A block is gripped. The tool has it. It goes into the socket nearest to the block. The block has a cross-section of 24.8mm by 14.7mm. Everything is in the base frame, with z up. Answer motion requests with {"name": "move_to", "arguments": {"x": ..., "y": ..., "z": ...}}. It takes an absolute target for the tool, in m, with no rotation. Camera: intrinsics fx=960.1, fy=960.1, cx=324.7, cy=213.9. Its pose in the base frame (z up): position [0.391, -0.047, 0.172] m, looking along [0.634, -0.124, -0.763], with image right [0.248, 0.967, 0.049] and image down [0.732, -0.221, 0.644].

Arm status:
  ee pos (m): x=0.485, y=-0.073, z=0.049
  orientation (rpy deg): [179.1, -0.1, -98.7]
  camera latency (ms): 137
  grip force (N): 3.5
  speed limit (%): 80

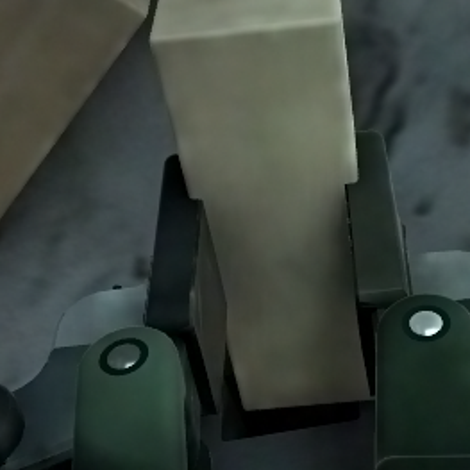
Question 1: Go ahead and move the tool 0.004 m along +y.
{"name": "move_to", "arguments": {"x": 0.485, "y": -0.069, "z": 0.049}}
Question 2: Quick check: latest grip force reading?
3.5 N
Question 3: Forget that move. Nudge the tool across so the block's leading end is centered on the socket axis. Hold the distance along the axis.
{"name": "move_to", "arguments": {"x": 0.485, "y": -0.078, "z": 0.050}}
